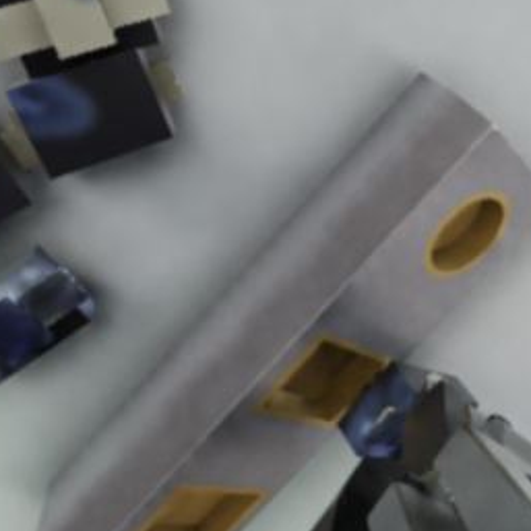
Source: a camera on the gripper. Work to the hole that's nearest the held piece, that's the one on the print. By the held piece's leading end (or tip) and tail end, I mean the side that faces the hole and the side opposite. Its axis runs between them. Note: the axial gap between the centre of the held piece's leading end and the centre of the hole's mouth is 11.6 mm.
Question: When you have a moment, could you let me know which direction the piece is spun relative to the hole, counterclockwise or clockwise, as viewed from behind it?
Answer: Counterclockwise
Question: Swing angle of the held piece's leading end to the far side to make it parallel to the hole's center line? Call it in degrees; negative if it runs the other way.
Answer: -3
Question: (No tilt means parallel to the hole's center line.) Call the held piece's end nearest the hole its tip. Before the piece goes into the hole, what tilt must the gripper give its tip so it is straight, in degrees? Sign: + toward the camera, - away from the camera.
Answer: +3°
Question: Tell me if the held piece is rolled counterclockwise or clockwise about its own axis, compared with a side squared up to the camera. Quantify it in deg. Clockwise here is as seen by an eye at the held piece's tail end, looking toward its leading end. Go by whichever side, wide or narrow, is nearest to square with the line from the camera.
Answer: 24° counterclockwise
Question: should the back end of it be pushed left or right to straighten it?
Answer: right
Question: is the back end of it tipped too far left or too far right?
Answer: left
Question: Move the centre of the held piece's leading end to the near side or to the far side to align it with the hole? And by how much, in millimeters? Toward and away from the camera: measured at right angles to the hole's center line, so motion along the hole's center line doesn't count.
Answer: 4.8 mm to the near side
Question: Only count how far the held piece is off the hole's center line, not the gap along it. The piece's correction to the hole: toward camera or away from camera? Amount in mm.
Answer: Toward camera, 4.8 mm.
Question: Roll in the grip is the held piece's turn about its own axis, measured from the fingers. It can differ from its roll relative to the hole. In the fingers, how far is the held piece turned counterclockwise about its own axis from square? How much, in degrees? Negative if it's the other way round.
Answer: 0
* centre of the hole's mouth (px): (327, 384)
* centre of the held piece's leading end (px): (399, 399)
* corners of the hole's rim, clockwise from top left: (324, 340), (386, 363), (330, 421), (262, 406)
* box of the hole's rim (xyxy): [262, 340, 386, 421]
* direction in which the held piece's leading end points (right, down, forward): [-0.50, -0.60, 0.63]
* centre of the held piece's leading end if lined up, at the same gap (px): (355, 422)
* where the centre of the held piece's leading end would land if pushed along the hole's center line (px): (371, 363)
